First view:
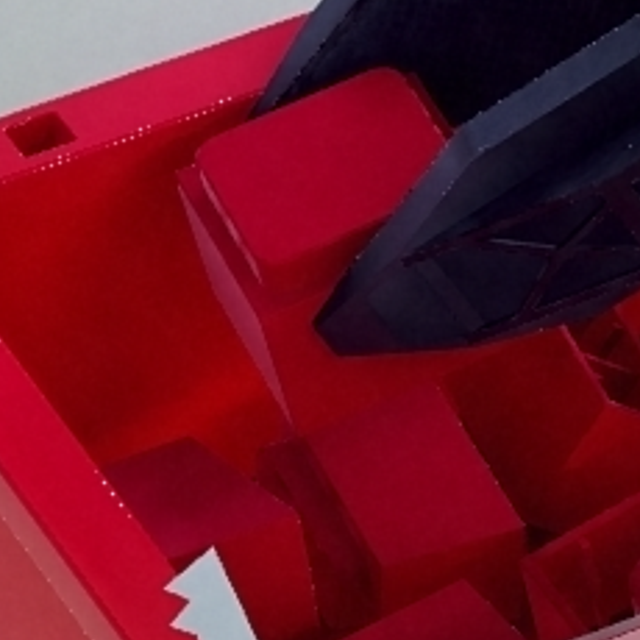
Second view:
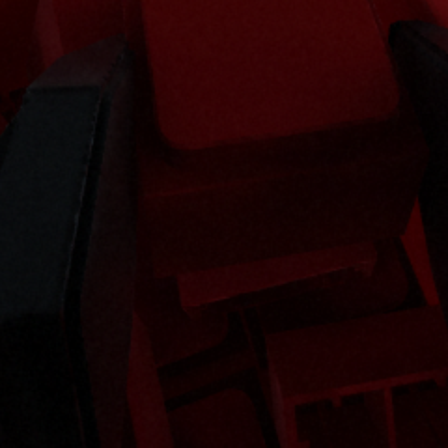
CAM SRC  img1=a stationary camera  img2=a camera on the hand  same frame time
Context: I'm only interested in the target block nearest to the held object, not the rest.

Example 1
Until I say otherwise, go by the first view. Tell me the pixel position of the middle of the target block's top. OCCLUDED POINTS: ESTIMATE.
[402, 463]
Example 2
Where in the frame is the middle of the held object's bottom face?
[375, 311]
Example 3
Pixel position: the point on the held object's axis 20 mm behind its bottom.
[334, 184]
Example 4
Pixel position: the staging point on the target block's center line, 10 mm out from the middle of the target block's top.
[403, 402]
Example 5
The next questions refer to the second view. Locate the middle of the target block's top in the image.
[267, 222]
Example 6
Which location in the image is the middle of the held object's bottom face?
[260, 149]
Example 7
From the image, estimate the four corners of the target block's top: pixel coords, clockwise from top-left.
[160, 188], [345, 143], [379, 258], [180, 309]
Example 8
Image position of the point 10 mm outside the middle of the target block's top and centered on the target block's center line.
[264, 206]
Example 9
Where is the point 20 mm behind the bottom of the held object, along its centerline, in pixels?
[263, 54]
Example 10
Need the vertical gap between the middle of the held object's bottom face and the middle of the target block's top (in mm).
24.9 mm
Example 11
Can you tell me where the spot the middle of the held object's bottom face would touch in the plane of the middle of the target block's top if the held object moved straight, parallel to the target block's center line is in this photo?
[267, 199]
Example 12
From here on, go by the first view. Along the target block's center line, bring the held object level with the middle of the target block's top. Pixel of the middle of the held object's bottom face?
[371, 465]
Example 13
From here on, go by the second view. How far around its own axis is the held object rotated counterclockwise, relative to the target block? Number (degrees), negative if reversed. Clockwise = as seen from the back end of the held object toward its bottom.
-2
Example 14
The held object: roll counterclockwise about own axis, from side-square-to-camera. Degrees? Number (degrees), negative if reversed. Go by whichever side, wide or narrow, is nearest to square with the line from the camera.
12
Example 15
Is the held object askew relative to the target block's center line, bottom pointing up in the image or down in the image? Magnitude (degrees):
Down, 14°
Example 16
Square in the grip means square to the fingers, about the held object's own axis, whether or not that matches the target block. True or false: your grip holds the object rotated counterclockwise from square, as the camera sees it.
True
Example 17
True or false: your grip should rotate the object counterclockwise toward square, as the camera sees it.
False
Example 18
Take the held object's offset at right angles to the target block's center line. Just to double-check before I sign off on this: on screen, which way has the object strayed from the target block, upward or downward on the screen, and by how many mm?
Upward, 3.7 mm
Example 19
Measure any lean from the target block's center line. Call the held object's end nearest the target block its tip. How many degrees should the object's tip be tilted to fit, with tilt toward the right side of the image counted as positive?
4°
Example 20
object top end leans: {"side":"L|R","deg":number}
{"side":"R","deg":4}
